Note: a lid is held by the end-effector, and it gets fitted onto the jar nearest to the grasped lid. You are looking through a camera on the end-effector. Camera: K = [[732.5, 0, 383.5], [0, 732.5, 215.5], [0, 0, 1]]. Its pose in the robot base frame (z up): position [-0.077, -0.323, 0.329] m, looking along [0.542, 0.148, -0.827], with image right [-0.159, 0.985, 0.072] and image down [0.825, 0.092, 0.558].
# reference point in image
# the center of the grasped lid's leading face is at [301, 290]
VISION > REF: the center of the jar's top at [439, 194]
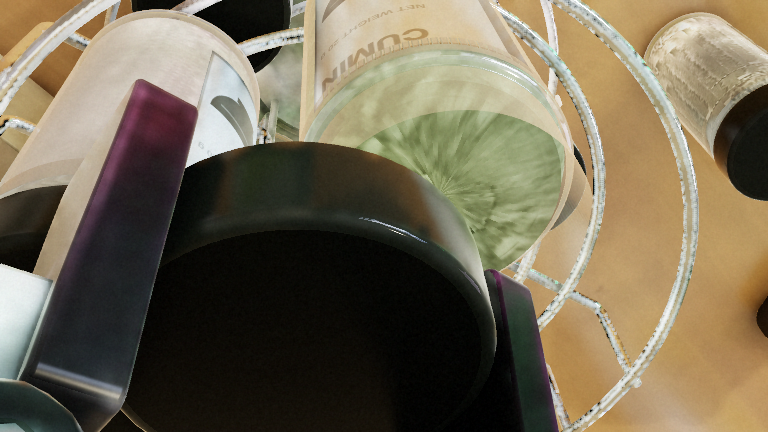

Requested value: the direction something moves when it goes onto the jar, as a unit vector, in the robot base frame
[0.00, 0.00, -1.00]
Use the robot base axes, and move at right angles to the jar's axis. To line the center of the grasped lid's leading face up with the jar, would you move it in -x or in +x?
-x
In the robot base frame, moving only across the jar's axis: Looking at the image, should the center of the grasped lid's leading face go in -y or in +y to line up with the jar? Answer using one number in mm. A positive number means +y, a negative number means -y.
19.9
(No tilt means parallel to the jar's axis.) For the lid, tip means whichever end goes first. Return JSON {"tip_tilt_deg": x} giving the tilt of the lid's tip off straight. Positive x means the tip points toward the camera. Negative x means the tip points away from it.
{"tip_tilt_deg": 6}
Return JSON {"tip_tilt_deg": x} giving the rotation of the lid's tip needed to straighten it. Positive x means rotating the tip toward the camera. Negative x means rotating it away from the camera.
{"tip_tilt_deg": -6}
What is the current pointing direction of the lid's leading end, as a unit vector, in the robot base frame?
[-0.10, -0.01, -1.00]
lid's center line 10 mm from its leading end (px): [300, 352]
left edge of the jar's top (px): [316, 208]
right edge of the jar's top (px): [562, 181]
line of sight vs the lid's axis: 45 degrees
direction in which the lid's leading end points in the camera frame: [-0.07, -0.64, 0.77]
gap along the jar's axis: 20.5 mm
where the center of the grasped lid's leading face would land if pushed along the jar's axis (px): [304, 201]
